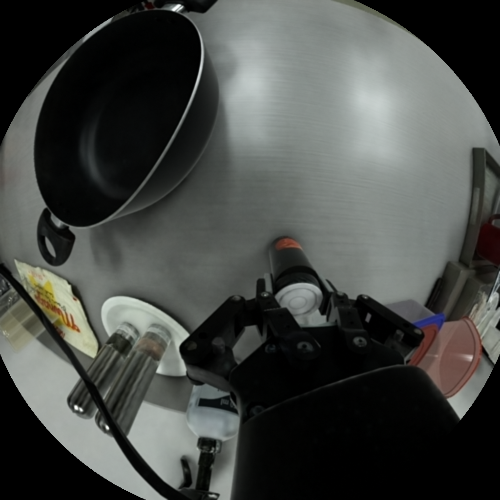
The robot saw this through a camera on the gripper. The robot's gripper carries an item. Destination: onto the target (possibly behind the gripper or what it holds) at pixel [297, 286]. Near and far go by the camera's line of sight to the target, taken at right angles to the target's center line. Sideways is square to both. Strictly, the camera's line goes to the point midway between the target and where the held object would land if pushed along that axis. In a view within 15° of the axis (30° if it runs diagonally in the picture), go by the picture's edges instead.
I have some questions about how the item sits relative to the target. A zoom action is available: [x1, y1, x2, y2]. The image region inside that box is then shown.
[240, 240, 340, 340]
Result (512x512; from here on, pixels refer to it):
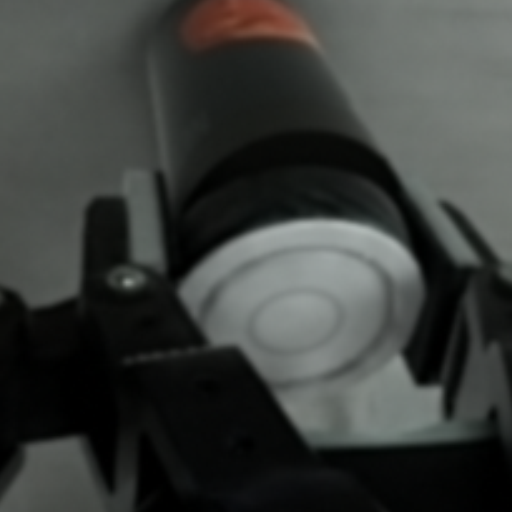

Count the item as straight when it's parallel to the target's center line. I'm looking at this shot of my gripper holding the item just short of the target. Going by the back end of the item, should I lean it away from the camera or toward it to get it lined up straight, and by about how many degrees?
Toward the camera, 10°

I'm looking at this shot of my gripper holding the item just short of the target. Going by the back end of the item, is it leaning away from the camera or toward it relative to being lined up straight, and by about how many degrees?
Away from the camera, 10°

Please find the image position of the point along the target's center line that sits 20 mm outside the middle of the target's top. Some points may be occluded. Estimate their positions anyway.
(318, 308)

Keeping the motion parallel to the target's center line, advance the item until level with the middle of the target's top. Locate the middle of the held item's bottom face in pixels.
(277, 243)

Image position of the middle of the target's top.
(294, 238)

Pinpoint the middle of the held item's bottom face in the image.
(284, 264)

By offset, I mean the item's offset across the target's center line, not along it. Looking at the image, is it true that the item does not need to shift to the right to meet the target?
No

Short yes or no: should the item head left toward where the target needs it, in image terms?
No

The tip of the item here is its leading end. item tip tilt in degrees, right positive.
4

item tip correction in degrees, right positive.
-4

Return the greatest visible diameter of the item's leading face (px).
250 px

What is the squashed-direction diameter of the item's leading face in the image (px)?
176 px

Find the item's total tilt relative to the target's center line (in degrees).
11°
